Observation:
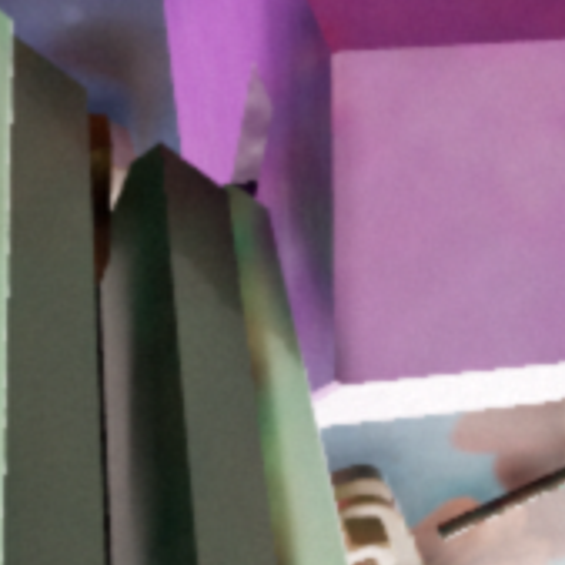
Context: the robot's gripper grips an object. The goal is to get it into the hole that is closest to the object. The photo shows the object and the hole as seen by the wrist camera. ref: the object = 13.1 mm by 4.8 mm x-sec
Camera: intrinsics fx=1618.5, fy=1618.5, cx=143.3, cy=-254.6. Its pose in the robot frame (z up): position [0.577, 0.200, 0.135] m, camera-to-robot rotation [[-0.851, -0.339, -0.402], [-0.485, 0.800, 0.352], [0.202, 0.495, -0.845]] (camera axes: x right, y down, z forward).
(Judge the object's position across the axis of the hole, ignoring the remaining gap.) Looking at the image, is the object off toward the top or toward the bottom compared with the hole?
It's off toward the bottom of the image.

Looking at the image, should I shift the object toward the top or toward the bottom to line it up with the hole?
Shift it toward the top of the image.

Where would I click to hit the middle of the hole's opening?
(250, 148)

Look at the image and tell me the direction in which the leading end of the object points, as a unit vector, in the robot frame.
[-0.88, -0.46, 0.08]

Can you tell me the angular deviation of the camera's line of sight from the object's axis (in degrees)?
84.6°

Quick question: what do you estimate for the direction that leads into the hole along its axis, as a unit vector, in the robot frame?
[-0.92, -0.40, 0.00]

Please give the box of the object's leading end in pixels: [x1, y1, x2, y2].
[103, 109, 113, 290]

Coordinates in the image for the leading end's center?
(108, 200)

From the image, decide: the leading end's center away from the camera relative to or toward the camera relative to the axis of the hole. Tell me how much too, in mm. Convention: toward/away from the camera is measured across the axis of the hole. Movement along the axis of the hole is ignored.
toward, 8.4 mm

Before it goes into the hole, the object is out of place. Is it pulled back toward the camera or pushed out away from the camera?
Pulled back

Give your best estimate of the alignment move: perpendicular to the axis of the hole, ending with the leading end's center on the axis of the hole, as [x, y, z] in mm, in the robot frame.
[-1.5, 3.4, -8.1]

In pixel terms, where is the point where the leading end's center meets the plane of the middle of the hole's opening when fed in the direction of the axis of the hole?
(284, 187)

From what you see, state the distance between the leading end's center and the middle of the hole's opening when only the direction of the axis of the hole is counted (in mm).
13.8 mm

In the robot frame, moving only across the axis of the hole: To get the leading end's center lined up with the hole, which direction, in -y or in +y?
+y

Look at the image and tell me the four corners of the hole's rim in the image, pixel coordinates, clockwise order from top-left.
(253, 58), (272, 108), (247, 238), (230, 186)

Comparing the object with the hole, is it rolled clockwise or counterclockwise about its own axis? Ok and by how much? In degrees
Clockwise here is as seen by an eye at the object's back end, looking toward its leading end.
counterclockwise, 4.1°

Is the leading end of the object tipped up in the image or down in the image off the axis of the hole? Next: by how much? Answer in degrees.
down, 0.2°

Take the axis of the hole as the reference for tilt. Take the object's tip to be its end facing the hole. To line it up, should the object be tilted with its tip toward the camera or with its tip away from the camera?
Tilt it 6.0° with its tip away from the camera.
